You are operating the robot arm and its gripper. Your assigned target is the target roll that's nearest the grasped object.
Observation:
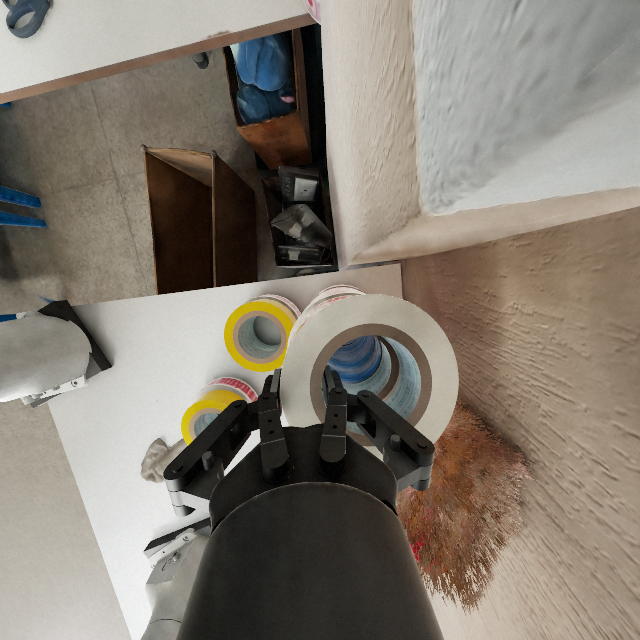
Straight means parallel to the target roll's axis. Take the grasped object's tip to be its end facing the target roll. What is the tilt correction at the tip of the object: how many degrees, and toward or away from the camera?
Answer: 6° toward the camera
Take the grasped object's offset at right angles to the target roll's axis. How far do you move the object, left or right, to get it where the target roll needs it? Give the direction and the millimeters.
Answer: 5.6 mm left
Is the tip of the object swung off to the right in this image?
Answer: No.
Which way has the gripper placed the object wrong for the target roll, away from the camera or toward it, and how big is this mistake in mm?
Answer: Toward the camera, 2.5 mm.
